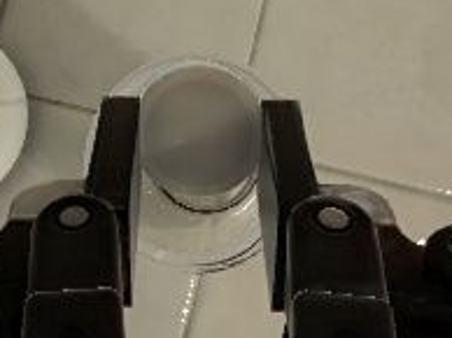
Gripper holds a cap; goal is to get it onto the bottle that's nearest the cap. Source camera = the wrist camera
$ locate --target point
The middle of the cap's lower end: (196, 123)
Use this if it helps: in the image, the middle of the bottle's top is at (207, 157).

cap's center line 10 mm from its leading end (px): (198, 131)
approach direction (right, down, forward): [-0.05, 0.06, 1.00]
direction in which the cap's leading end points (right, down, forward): [-0.02, -0.15, 0.99]
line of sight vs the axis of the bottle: 4°
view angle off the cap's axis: 9°
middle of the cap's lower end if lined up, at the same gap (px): (216, 155)
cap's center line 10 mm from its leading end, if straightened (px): (199, 120)
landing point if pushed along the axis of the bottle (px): (190, 130)
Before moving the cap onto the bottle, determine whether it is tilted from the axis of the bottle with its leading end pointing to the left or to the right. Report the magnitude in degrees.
1° right
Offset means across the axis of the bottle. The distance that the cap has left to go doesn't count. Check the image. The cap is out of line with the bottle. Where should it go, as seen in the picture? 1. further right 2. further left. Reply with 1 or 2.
1
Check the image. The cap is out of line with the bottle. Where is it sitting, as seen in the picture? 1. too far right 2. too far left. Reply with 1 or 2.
2
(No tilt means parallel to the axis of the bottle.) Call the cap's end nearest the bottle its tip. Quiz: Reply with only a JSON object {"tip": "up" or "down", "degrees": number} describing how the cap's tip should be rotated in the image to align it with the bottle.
{"tip": "down", "degrees": 12}
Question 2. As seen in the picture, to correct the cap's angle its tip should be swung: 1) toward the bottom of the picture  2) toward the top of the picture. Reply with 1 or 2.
1
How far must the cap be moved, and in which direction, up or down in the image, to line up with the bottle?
6 mm down
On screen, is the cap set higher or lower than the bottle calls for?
higher
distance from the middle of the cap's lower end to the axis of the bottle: 7 mm
